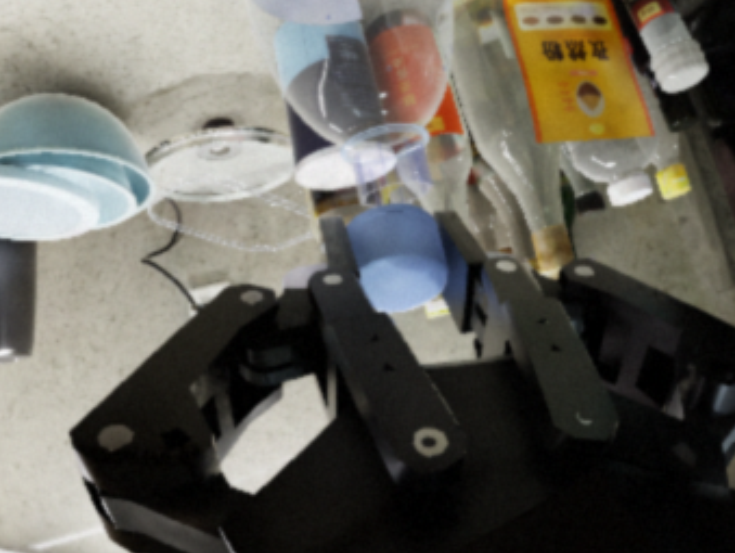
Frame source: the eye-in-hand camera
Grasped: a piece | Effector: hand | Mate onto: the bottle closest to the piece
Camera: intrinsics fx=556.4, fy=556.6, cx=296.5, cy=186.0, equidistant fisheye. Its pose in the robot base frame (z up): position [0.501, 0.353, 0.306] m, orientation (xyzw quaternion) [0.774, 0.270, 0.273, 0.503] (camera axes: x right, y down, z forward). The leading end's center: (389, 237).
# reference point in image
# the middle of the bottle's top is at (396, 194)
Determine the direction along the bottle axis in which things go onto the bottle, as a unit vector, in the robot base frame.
[0.00, 0.00, -1.00]

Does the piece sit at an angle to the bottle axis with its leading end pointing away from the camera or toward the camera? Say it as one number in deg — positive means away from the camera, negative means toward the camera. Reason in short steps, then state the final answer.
If it were straight, the piece would be seen about 77° from end-on
It's seen about 50° from end-on
Its tail end leans 77 - 50 = 27° toward the camera, so its leading end points away from the camera
So: 27

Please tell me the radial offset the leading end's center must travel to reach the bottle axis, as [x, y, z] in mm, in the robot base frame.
[8.2, 0.5, 0.0]

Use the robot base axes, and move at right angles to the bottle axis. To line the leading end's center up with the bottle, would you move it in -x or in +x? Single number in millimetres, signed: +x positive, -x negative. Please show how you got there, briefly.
Move right ≈ 4.8 mm, along [0.54, 0.84, 0.00]
Move away from the camera ≈ 6.6 mm, along [0.84, -0.54, 0.00]
x: 4.8 × 0.54 + 6.6 × 0.84 = 8.1 mm
So: 8.1

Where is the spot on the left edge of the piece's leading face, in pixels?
(341, 247)

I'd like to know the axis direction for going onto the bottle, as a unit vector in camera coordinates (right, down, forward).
[-0.15, -0.93, 0.34]

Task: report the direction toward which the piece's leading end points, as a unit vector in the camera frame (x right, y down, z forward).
[-0.04, -0.69, 0.72]

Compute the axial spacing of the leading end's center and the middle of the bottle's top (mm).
14.9

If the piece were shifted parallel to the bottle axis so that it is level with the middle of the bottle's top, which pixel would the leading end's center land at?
(380, 191)
